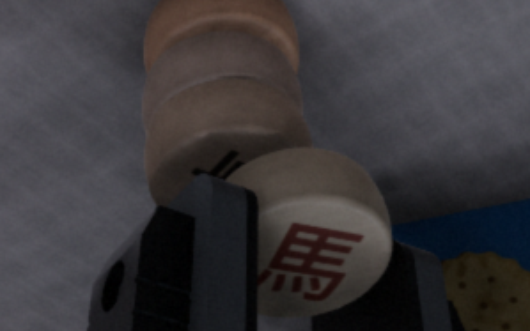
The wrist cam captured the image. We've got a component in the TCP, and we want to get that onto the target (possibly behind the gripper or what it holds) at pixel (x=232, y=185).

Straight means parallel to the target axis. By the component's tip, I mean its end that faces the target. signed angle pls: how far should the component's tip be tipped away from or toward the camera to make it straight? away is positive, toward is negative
-8°

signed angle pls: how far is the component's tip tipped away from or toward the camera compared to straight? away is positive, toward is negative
+8°
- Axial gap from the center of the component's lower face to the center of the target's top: 5.4 mm
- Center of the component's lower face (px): (291, 208)
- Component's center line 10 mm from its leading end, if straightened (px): (302, 267)
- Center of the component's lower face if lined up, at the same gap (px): (235, 214)
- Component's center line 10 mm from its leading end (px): (303, 261)
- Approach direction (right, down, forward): [-0.09, -0.76, 0.64]
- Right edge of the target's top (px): (315, 173)
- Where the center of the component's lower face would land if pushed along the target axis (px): (286, 179)
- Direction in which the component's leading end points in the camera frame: [-0.10, -0.67, 0.74]

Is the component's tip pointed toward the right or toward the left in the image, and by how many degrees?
Toward the left, 2°

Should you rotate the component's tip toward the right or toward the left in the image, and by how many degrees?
Toward the right, 2°
